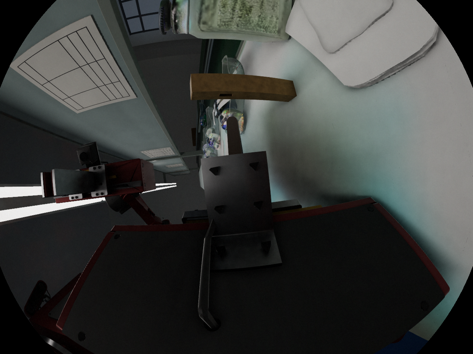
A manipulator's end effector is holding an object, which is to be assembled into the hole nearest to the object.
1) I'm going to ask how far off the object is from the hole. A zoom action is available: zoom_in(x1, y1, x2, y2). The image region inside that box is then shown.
zoom_in(170, 90, 270, 190)
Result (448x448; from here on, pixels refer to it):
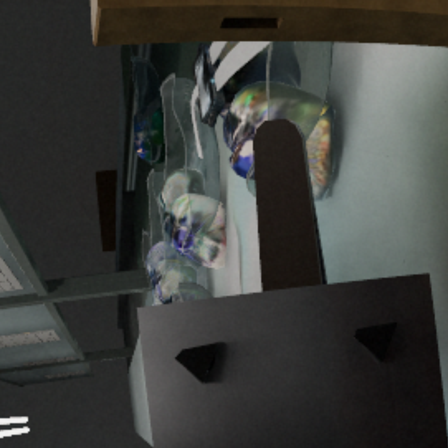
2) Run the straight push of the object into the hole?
Not yet. Swing the object's back end 17 deg toward the camera, pivoting on its leading end. Twist it 31 deg clockwise, as seen from its back end. Move the object 2.2 mm left and 8.3 mm toward the camera. Then guide it straight in.
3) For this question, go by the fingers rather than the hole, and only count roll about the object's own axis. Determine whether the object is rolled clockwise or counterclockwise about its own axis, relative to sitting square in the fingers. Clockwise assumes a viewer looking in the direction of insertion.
counterclockwise
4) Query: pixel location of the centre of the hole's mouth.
[251, 23]
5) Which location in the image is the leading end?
[276, 119]
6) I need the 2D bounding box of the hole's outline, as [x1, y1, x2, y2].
[219, 17, 284, 28]
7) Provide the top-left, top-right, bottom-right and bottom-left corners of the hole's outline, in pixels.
[224, 17], [284, 17], [278, 28], [219, 28]
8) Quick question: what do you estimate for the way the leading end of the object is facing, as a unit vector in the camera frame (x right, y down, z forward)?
[-0.11, -0.95, -0.29]
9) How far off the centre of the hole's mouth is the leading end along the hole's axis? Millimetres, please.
17.5 mm
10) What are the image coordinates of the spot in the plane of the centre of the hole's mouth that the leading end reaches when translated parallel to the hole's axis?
[265, 39]
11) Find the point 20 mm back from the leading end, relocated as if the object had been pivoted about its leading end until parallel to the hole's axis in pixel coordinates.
[290, 218]
